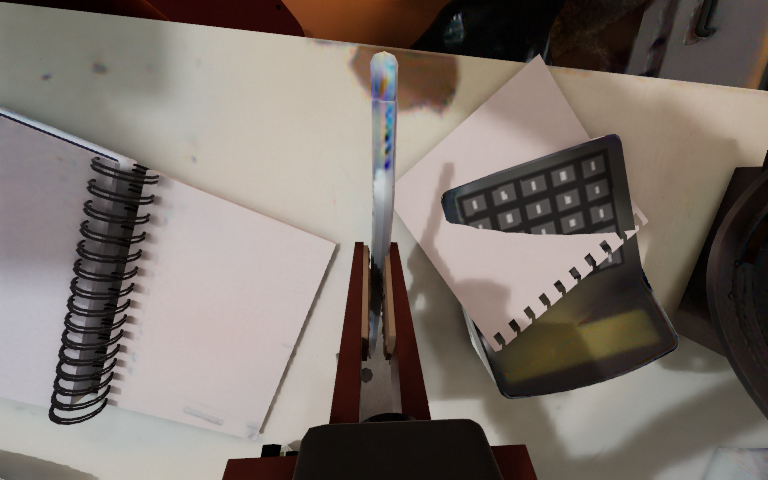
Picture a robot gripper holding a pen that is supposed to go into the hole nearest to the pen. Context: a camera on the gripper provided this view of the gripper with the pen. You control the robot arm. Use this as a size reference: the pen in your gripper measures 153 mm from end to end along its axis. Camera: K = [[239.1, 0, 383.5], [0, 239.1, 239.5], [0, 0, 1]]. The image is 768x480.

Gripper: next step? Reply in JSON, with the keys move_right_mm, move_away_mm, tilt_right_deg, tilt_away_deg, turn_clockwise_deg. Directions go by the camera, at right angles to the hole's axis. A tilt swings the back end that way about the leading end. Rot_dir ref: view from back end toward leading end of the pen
{"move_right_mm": -2.3, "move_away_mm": -3.7, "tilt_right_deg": 0, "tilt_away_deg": 0, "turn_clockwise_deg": 0}
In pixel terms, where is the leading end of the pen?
(370, 358)
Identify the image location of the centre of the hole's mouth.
(365, 374)
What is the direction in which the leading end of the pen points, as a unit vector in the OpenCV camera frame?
[-0.06, 0.81, 0.58]
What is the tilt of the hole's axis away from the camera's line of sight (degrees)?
25°
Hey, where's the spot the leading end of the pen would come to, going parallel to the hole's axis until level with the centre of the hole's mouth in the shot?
(369, 369)
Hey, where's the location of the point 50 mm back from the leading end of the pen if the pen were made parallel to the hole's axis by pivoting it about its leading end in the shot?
(373, 306)
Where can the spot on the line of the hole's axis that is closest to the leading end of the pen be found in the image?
(366, 363)
